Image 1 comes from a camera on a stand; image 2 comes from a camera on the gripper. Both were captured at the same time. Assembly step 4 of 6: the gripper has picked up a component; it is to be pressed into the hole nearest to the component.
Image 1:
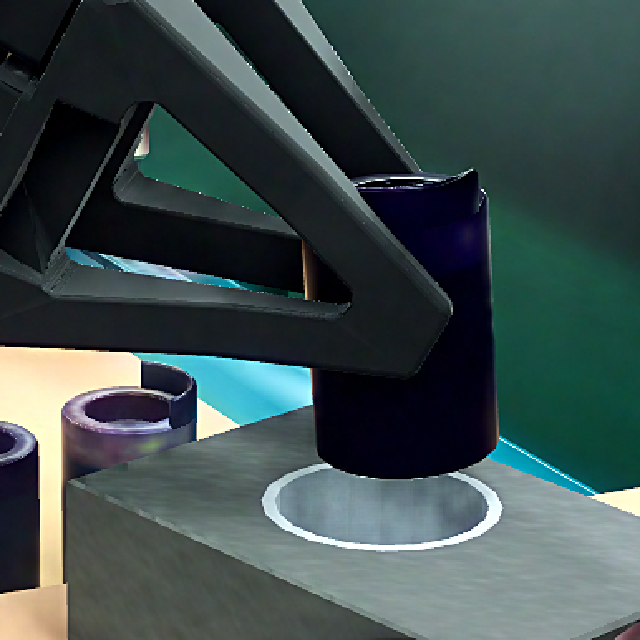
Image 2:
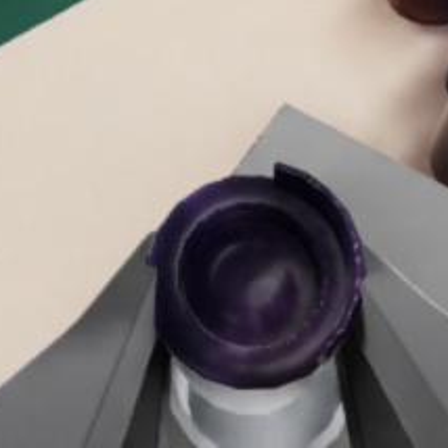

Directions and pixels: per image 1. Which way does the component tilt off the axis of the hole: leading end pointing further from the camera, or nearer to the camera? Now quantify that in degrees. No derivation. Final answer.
further, 1 degree
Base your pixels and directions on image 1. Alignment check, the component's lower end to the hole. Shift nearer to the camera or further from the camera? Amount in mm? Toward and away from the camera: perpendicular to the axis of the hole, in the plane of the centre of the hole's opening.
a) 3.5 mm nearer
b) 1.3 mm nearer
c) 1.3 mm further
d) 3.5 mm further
b
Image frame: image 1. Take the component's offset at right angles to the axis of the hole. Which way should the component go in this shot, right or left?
It should go left.
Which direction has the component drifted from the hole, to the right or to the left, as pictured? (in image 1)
It has drifted to the right.
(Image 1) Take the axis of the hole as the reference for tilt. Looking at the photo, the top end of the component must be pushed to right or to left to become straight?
right
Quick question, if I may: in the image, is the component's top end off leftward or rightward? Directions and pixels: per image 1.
It is off 5° leftward.
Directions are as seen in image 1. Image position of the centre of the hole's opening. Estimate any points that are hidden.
(381, 503)
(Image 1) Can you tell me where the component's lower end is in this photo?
(407, 446)
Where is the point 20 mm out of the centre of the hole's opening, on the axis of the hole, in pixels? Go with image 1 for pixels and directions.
(385, 391)
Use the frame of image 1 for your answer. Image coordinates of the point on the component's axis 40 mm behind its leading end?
(394, 217)
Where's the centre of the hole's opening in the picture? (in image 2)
(259, 360)
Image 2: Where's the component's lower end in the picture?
(248, 328)
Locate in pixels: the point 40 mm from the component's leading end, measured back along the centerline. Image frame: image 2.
(250, 277)
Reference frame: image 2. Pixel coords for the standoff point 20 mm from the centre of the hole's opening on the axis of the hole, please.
(258, 334)
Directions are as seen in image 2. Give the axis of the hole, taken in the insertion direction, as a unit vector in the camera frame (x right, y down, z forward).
[0.06, 0.59, 0.81]
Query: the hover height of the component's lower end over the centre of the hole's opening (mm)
9.9 mm
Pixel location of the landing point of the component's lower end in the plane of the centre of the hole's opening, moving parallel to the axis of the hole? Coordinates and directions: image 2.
(249, 341)
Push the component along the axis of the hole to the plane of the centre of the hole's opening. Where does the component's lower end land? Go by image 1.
(405, 501)
